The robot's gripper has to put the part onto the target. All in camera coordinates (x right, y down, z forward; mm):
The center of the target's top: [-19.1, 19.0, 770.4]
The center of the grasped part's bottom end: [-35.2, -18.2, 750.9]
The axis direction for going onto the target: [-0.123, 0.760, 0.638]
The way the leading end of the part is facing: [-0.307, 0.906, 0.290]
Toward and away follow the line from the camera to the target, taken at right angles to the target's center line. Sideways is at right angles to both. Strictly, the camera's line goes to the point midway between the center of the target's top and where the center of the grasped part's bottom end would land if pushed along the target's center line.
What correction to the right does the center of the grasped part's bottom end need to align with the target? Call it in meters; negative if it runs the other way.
0.0214

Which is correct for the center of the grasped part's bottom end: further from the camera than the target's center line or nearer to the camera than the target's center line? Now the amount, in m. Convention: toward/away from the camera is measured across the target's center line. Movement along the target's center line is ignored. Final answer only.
further, 0.0078 m

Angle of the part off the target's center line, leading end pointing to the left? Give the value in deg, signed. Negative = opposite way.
10

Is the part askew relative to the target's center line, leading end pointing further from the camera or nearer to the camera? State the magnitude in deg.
nearer, 22°
